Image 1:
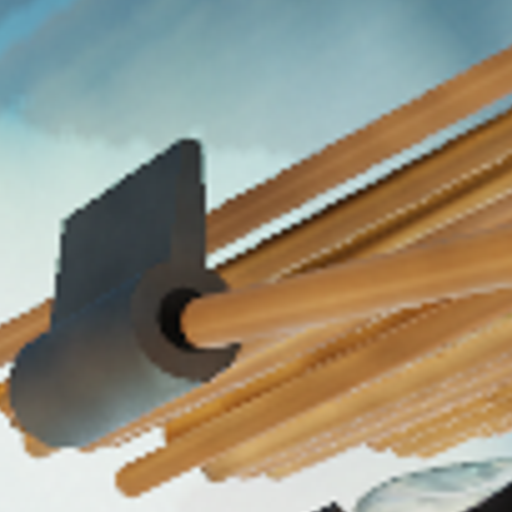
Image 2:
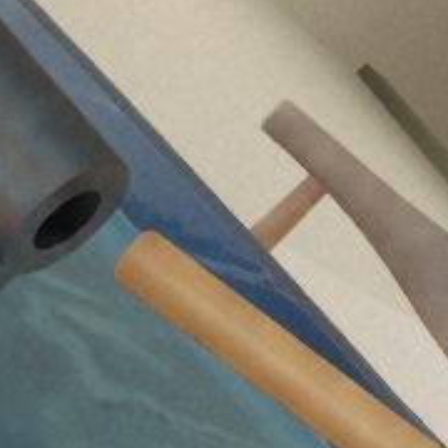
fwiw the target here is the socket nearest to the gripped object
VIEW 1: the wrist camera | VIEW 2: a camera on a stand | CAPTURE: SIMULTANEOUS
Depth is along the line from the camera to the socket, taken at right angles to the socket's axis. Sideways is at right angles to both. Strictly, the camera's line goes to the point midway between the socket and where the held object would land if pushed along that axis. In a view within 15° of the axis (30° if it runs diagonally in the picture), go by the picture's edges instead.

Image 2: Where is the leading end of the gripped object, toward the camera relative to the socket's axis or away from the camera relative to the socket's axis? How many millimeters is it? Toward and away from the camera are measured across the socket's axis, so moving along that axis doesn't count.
away, 1 mm
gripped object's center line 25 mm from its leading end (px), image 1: [283, 305]
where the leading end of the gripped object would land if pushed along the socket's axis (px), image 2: [90, 205]
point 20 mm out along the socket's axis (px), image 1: [260, 278]
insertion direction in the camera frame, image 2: [-0.64, -0.75, 0.16]
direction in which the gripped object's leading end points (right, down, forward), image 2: [-0.79, -0.60, 0.11]
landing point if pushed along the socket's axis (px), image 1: [178, 337]
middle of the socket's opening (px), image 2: [67, 220]
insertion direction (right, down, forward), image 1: [-0.59, 0.34, 0.73]
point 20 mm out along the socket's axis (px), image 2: [179, 353]
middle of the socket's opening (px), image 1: [187, 319]
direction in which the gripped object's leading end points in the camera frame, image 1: [-0.51, 0.17, 0.84]
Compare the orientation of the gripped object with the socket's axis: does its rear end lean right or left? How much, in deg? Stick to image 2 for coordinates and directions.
right, 12°
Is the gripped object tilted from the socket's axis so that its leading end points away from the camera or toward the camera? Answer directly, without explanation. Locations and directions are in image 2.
toward
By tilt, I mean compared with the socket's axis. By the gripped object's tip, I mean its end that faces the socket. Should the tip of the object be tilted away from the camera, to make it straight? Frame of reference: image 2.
Yes
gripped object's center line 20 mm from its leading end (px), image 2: [274, 361]
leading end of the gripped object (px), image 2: [132, 254]
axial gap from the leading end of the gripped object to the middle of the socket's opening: 8 mm
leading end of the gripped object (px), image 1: [205, 322]
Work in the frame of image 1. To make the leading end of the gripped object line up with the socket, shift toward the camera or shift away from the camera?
away
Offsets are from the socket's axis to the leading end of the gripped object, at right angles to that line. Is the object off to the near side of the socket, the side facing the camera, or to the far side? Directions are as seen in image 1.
near
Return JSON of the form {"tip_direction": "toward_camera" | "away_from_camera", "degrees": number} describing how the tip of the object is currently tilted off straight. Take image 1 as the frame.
{"tip_direction": "away_from_camera", "degrees": 11}
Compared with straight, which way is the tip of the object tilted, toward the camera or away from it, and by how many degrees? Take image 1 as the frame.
Away from the camera, 11°
